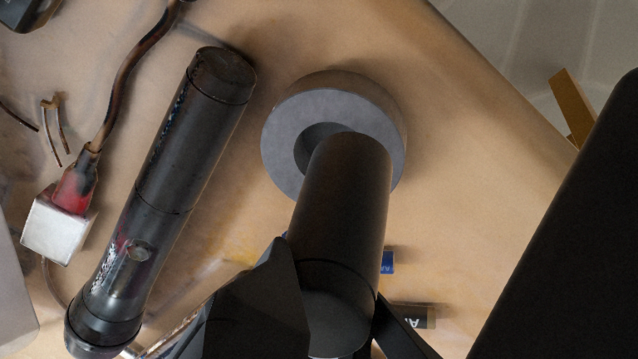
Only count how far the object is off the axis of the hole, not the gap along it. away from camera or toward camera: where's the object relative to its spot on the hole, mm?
toward camera, 17.0 mm
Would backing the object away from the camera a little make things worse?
No
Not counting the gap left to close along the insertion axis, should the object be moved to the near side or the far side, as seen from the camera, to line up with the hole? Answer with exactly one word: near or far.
far
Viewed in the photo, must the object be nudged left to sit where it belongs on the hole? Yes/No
Yes
